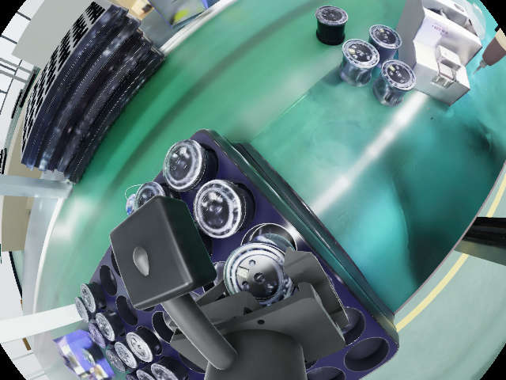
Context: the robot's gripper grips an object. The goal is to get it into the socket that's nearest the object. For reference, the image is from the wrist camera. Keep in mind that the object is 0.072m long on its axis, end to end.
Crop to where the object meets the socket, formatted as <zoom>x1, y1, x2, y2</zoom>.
<zoom>210, 200, 330, 320</zoom>
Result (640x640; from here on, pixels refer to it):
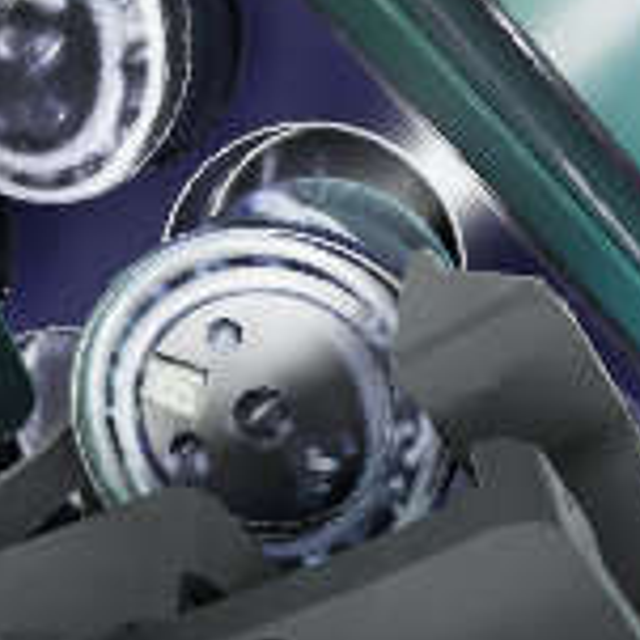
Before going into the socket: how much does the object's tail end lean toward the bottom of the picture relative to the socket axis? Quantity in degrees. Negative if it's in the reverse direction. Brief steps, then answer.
Leading end at (317, 320)
50 mm back along its center line: (281, 383)
If it were straight, that would be at (272, 385)
The difference has a component of 2.7 px toward the top of the picture
At about 4.74 px/mm, that's 2.7 / 4.74 = 0.6 mm
Its tail end leans asin(0.6 / 50) = 1° that way, so its leading end points toward the bottom of the picture
=> -1
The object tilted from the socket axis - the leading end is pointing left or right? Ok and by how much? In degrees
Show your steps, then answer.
Leading end at (317, 320)
50 mm back along its center line: (281, 383)
If it were straight, that would be at (272, 385)
The difference has a component of 8.6 px right
At about 5.03 px/mm, that's 8.6 / 5.03 = 1.7 mm
Its tail end leans asin(1.7 / 50) = 2° that way, so its leading end points left
=> left, 2°
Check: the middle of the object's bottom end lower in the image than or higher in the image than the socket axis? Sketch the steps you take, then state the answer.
Leading end at (317, 320), socket at (308, 273)
Gap along the axis ≈ 7.2 mm
Pushed straight in, it lands at (322, 313)
Its miss has a component of 39.2 px toward the bottom of the picture
Scale that way ≈ 3.91 px/mm
Offset = 39.2 / 3.91 = 10.0 mm
=> lower
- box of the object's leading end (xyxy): [175, 177, 465, 456]
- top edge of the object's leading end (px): (318, 176)
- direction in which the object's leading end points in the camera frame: [0.22, 0.09, 0.97]
